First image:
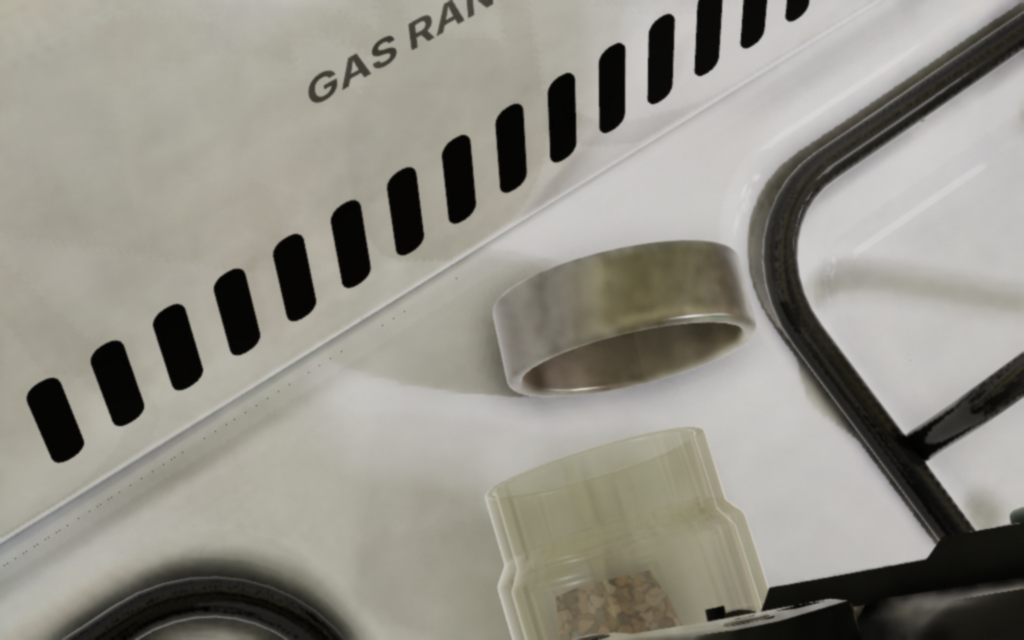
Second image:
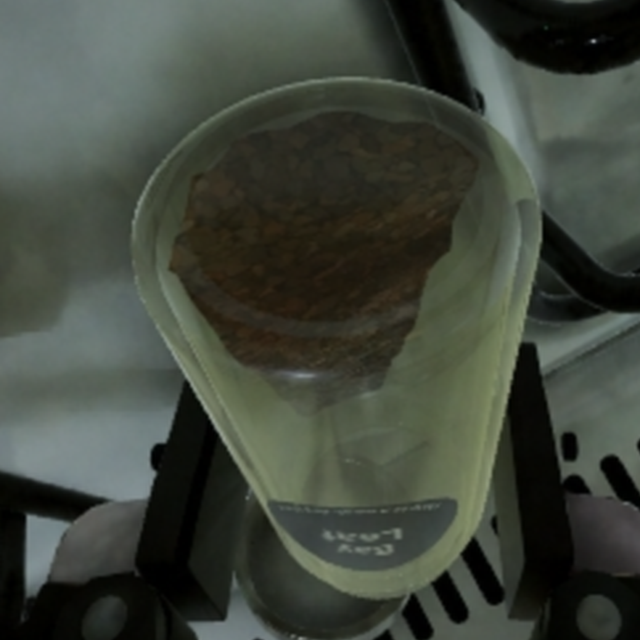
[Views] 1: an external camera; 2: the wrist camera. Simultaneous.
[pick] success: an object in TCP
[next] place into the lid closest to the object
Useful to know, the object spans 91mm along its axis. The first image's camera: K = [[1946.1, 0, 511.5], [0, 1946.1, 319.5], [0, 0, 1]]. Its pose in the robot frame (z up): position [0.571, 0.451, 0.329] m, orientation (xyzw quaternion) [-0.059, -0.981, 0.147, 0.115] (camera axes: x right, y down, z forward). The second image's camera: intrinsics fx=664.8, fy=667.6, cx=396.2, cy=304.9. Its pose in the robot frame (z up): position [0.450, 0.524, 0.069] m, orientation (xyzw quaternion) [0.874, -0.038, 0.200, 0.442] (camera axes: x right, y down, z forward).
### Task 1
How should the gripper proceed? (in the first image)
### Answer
Swing the object's tail end 4° to the left and 3° nearer to the camera, pivoting on its leading end. Shift the object 10 mm to the right and 6 mm further from the camera. Then slide it straight in.
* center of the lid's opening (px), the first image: (632, 360)
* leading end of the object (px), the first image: (594, 463)
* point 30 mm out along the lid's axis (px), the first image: (672, 530)
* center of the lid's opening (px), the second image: (327, 538)
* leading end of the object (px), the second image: (381, 503)
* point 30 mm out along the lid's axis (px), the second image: (323, 488)
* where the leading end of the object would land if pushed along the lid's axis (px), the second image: (378, 529)
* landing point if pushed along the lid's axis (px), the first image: (572, 365)
